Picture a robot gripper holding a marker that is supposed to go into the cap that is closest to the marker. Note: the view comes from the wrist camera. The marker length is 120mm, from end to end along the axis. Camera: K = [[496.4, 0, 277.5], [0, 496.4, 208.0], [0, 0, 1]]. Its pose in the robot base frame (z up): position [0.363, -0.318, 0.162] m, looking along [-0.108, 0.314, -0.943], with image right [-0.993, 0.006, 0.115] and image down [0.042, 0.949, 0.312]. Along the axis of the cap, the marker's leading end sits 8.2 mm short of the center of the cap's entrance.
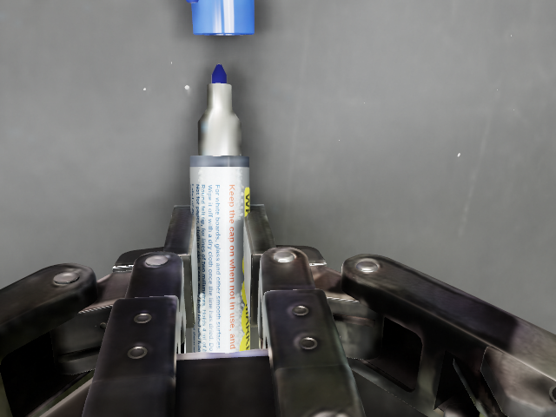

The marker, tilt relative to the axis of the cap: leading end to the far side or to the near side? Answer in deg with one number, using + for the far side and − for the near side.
14.0

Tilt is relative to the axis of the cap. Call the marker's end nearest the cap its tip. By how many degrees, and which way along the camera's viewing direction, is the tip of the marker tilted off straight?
14.0° away from the camera

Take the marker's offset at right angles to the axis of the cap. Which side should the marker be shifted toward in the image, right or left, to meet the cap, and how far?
Right, 1.8 mm

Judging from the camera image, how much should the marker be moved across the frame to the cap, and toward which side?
1.8 mm toward the right

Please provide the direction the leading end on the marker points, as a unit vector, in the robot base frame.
[-0.04, -0.97, -0.24]

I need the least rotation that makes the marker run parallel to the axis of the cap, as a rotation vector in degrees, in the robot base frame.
[-14, 0, 2]

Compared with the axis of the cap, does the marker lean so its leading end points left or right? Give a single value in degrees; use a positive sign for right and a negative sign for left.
1.9

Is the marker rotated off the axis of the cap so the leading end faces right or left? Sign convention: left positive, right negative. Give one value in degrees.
-1.9
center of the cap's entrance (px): [224, 34]
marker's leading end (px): [219, 63]
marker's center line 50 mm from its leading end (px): [220, 230]
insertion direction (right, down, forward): [-0.01, -0.95, -0.31]
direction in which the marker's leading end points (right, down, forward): [0.00, -1.00, -0.07]
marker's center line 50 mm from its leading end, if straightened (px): [225, 221]
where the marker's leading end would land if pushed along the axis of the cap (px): [217, 34]
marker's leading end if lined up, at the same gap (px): [225, 64]
